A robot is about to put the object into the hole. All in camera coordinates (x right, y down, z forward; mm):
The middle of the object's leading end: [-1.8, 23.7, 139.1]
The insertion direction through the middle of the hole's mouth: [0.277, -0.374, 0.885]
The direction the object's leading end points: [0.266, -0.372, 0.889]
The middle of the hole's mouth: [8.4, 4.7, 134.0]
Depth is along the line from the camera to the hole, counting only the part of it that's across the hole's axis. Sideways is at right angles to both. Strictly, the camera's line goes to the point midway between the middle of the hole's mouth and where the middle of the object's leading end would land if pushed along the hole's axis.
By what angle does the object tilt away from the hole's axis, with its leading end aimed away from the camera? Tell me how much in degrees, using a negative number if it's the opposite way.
0
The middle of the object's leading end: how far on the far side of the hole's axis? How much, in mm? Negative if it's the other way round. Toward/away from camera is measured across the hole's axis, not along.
+21
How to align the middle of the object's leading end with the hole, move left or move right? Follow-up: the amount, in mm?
0 mm
